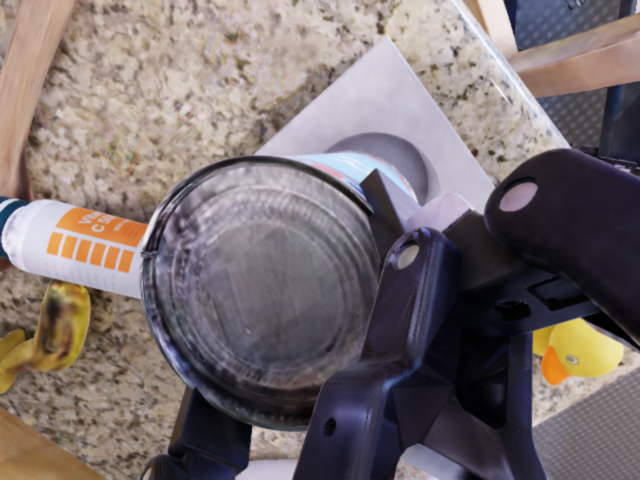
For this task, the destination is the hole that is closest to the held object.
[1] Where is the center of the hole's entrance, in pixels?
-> [370, 203]

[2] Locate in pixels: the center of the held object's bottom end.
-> [347, 223]

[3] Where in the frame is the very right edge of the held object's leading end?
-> [420, 216]

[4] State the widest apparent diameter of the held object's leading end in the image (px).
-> 142

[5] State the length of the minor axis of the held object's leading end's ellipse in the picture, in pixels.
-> 137

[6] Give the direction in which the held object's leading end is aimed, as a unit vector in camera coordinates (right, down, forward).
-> [0.26, -0.23, 0.94]

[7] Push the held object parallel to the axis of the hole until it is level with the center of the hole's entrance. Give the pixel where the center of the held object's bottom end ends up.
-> [347, 215]

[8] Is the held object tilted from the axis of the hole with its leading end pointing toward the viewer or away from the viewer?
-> Away

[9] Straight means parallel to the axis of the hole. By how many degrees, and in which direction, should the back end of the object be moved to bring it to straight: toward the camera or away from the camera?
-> 9°, away from the camera

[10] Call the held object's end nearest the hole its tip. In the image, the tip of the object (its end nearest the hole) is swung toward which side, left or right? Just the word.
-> right

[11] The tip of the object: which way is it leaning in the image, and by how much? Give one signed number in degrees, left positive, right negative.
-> -11°

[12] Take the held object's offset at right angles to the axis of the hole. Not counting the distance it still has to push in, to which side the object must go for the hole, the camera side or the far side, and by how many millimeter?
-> To the camera side, 4.9 mm.

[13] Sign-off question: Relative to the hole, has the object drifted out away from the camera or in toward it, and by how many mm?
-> Out away from the camera, 4.9 mm
